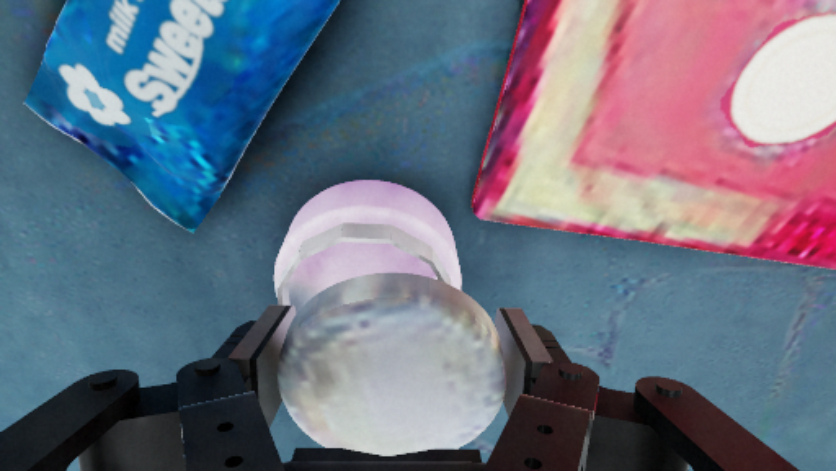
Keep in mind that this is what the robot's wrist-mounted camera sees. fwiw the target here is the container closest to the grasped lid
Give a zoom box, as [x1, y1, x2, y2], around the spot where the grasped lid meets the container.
[150, 81, 540, 471]
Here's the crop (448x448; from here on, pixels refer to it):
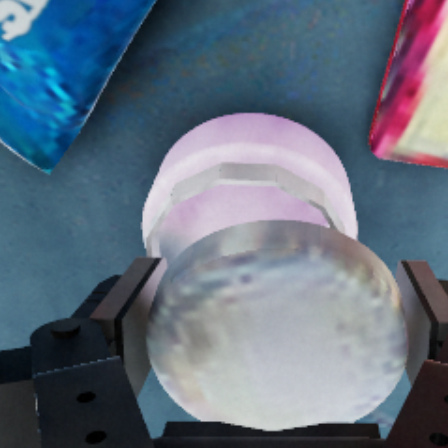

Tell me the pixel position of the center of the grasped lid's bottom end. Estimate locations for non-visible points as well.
[279, 322]

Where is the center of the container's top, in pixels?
[246, 262]

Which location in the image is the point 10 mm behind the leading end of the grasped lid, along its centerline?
[278, 354]

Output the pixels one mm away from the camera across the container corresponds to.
2.9

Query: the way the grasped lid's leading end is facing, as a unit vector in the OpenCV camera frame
[-0.02, -0.50, 0.87]

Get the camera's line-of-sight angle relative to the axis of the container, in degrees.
41°

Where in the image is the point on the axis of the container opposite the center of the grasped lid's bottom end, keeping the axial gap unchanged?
[241, 318]

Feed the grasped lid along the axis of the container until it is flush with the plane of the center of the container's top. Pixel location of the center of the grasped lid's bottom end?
[280, 266]

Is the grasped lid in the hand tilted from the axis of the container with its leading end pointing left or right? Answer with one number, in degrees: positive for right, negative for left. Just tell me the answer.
0

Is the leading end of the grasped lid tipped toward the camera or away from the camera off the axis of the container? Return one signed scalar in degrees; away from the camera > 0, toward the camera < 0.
3

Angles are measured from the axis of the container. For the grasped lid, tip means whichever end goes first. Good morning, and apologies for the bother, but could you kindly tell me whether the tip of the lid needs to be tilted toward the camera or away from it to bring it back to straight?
Toward

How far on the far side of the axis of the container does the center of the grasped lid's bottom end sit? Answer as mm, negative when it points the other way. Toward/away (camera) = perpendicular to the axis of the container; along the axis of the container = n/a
0.7
